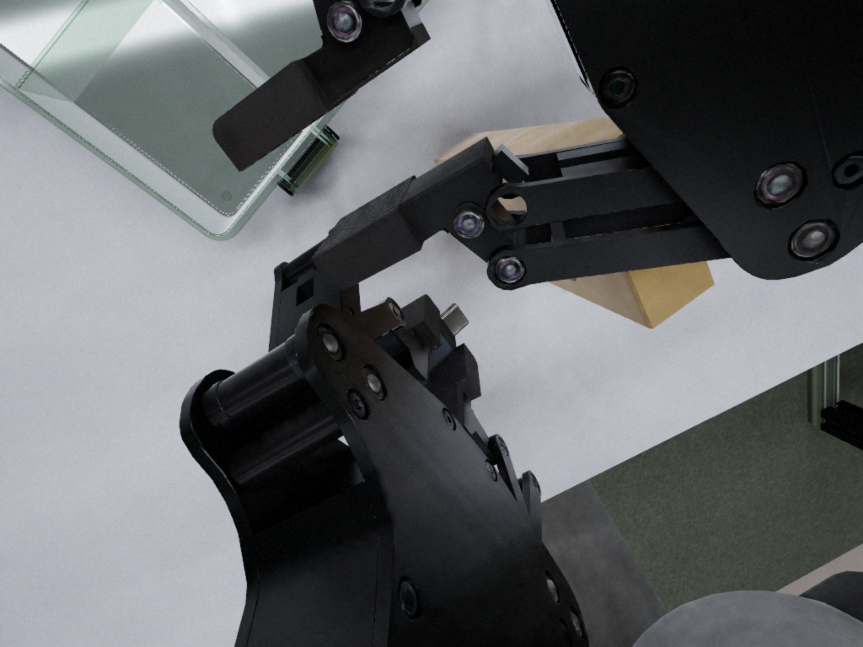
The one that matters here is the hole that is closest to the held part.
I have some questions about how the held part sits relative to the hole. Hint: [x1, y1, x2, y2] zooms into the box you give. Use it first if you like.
[370, 170, 590, 390]
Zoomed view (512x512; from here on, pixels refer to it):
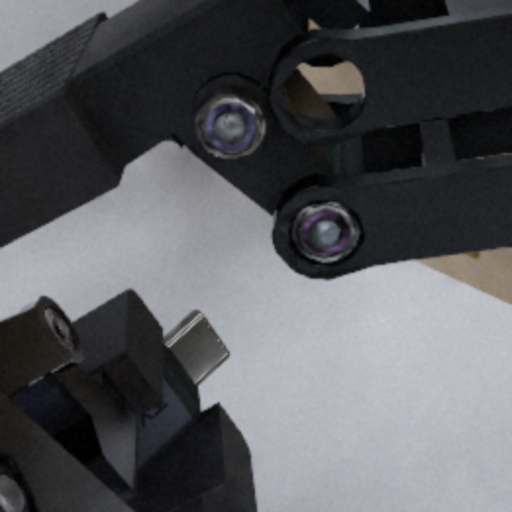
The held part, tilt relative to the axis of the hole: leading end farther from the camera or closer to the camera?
farther
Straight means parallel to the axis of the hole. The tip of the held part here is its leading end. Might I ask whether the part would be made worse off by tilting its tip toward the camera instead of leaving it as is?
No
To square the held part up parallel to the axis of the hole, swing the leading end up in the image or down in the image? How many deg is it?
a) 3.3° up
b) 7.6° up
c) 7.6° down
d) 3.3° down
c
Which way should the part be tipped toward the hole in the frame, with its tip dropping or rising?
dropping
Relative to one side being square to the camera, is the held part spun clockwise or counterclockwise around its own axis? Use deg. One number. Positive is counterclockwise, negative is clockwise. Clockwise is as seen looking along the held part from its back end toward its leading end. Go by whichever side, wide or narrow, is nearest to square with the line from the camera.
-27.8
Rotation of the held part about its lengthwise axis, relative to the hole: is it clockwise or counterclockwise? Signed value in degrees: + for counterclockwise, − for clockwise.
-1.6
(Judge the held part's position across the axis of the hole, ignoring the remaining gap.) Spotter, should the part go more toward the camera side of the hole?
No
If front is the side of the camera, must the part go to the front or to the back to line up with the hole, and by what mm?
To the back, 2 mm.
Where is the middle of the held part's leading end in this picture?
[213, 332]
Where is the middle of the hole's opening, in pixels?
[446, 211]
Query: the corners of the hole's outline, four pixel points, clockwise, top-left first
[408, 161], [440, 171], [484, 262], [451, 248]
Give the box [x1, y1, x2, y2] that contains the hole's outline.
[408, 161, 484, 262]
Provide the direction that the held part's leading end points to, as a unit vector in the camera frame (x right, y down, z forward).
[0.72, -0.66, 0.21]
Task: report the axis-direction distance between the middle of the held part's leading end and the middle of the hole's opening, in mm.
35
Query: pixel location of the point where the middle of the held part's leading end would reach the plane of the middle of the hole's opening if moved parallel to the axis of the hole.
[431, 179]
